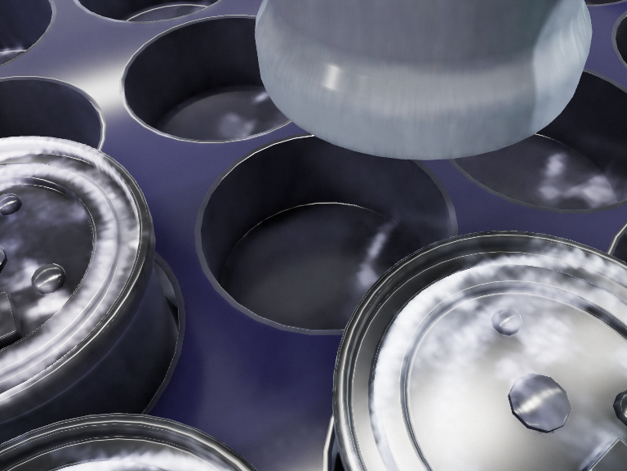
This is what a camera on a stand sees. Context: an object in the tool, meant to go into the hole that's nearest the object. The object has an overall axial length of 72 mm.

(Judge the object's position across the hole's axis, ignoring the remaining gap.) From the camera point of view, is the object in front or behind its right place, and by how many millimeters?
Behind, 7.9 mm
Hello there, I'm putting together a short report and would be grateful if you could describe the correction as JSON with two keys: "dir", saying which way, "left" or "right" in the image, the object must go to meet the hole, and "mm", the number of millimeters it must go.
{"dir": "left", "mm": 19.6}
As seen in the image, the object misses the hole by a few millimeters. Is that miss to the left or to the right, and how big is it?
To the right, 19.6 mm
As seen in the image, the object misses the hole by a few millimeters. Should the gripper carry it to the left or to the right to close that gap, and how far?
To the left, 19.6 mm
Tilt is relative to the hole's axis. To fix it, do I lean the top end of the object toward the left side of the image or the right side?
Right side
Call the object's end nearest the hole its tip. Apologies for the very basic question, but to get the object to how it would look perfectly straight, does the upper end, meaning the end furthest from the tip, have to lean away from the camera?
No
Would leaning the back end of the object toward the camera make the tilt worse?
No
